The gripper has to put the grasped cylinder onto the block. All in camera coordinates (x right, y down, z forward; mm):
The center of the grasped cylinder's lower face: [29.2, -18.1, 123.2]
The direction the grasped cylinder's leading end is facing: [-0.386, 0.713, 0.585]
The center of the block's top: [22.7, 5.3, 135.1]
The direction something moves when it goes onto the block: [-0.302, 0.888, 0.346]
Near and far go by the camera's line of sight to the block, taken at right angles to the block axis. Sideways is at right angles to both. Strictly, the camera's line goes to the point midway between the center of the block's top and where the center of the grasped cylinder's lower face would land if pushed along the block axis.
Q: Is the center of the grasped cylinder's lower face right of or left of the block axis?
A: left
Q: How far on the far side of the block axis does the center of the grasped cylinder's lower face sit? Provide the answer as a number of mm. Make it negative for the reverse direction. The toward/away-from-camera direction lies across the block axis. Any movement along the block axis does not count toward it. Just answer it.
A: -3.0
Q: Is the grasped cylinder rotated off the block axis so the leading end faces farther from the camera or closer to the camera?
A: farther
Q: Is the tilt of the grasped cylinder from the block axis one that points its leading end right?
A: no
